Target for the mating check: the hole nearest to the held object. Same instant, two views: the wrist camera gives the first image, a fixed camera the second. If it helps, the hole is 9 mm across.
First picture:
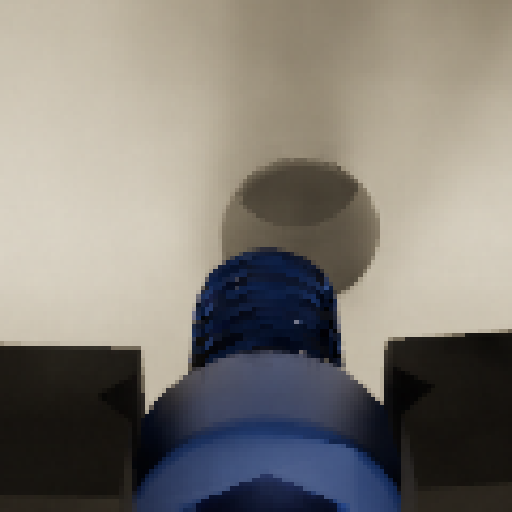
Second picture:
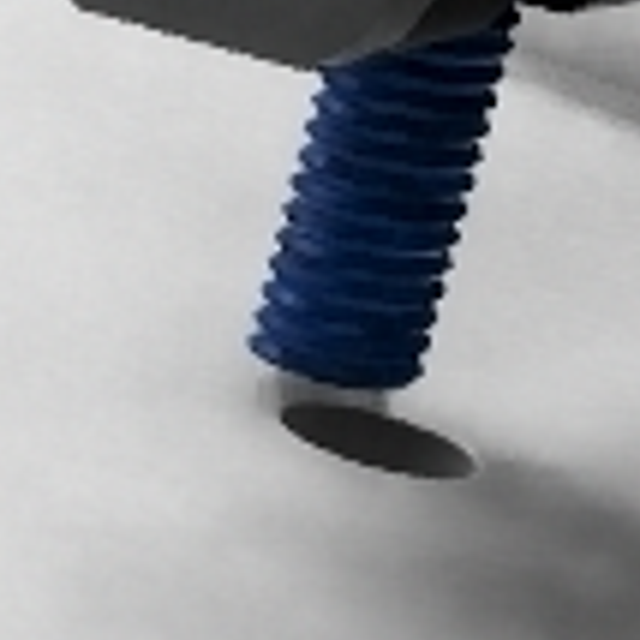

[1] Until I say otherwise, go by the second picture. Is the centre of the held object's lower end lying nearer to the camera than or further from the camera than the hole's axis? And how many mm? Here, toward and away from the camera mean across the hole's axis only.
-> Further, 4 mm

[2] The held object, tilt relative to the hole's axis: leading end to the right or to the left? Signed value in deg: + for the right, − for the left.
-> 1

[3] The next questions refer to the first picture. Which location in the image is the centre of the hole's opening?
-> (300, 232)

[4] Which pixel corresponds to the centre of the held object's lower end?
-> (266, 310)

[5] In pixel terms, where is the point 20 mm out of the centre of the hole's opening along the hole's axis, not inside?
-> (309, 365)

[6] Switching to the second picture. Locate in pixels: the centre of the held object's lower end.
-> (332, 364)

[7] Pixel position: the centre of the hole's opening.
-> (378, 439)

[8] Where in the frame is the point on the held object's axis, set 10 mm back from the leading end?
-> (388, 157)

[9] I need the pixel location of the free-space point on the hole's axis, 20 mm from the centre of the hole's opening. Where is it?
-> (499, 18)

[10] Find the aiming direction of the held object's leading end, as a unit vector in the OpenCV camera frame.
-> [-0.22, 0.91, 0.35]

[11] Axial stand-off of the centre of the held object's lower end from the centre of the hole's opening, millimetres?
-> 2 mm

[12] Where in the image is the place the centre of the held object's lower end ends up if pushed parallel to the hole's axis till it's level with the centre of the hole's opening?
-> (321, 401)

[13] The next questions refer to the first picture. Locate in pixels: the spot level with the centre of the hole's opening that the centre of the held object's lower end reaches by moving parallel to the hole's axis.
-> (265, 298)

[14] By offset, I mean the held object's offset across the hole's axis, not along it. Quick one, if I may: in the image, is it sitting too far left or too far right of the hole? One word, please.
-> left

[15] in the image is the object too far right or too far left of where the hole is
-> too far left
